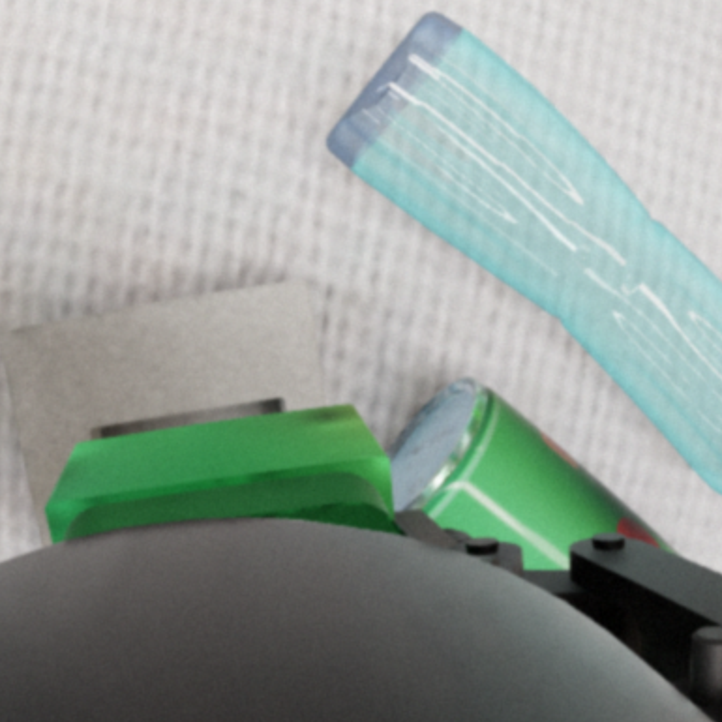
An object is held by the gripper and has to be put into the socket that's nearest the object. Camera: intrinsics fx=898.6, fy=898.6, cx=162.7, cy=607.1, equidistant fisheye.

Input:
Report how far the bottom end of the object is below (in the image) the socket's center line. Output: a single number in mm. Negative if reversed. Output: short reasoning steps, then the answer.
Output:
Leading end at [232, 552], socket at [202, 506]
Gap along the axis ≈ 88.3 mm
Pushed straight in, it lands at [225, 475]
Its miss has a component of 31.8 px up in the image
Scale that way ≈ 3.0 px/mm
Offset = 31.8 / 3.0 = 10.6 mm
Answer: -10.6
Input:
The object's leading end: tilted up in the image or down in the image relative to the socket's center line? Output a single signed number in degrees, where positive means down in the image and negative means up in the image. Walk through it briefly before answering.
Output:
Leading end at [232, 552]
10 mm back along its center line: [234, 569]
If it were straight, that would be at [234, 564]
The difference has a component of 4.8 px down in the image
At about 4.37 px/mm, that's 4.8 / 4.37 = 1.1 mm
Its rear end leans asin(1.1 / 10) = 6° that way, so its leading end points up in the image
Answer: -6
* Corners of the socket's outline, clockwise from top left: [89, 428], [284, 397], [310, 583], [125, 610]
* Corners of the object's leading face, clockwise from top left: [73, 443], [353, 403], [374, 651], [125, 683]
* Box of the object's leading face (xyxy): [73, 403, 374, 683]
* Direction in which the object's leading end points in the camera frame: [0.04, -0.44, 0.90]
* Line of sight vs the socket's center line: 13°
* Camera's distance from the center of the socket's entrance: 29.4 cm
